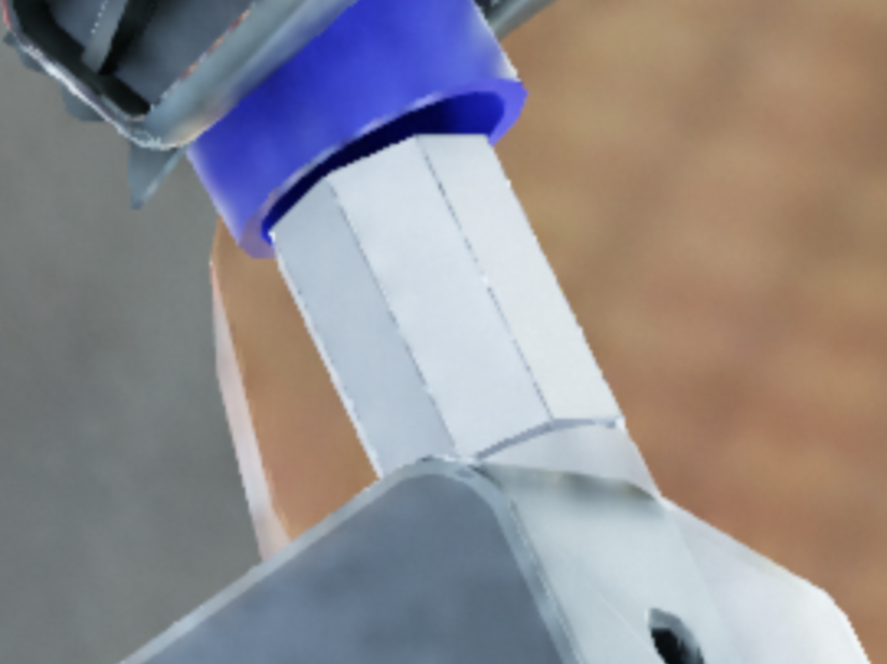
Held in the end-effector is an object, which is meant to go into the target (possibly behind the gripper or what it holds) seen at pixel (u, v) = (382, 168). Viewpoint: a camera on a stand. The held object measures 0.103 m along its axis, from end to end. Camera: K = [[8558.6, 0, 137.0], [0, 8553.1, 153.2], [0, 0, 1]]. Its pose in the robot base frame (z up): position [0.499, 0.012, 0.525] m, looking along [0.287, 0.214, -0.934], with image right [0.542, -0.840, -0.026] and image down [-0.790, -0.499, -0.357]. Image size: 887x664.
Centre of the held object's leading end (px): [382, 202]
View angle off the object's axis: 66°
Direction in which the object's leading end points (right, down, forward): [-0.39, -0.82, 0.42]
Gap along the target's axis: 2.0 mm
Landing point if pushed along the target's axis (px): [364, 171]
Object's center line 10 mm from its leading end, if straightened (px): [470, 356]
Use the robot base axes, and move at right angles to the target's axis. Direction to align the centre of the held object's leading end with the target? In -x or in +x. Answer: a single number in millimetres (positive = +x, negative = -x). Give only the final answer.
+1.0
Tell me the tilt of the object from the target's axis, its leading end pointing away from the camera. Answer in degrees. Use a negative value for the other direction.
+8
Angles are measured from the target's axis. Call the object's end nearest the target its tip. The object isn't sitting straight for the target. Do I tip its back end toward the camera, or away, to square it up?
Away
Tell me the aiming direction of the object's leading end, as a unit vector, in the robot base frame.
[0.56, 0.83, -0.08]
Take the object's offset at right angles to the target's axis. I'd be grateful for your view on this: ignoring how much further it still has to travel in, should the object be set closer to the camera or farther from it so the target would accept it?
farther
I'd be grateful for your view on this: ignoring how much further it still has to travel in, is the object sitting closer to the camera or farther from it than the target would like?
closer
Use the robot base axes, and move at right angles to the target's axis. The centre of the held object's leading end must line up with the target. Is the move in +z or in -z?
-z
